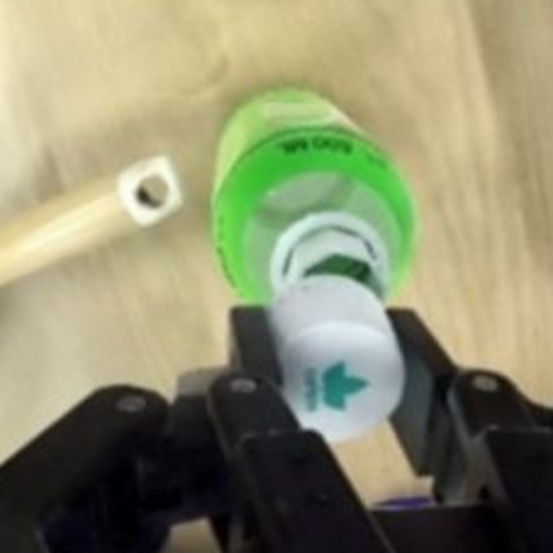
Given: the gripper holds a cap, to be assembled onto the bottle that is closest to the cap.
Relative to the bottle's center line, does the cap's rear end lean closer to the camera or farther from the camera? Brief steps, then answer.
Leading end at (321, 333)
20 mm back along its center line: (335, 385)
If it were straight, that would be at (331, 373)
The difference has a component of 13.3 px farther from the camera
At about 4.43 px/mm, that's 13.3 / 4.43 = 3.0 mm
Its rear end leans asin(3.0 / 20) = 9° that way, so its leading end points closer to the camera
Answer: farther
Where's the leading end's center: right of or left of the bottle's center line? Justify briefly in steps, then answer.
Leading end at (321, 333), bottle at (338, 295)
Gap along the axis ≈ 17.7 mm
Pushed straight on, it lands at (314, 305)
Its miss has a component of 26.3 px left
Scale that way ≈ 4.08 px/mm
Offset = 26.3 / 4.08 = 6.4 mm
Answer: left
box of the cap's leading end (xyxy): [255, 274, 386, 388]
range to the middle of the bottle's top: 18.8 cm
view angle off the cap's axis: 32°
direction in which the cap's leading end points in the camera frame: [-0.01, -0.52, 0.85]
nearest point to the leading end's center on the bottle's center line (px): (348, 323)
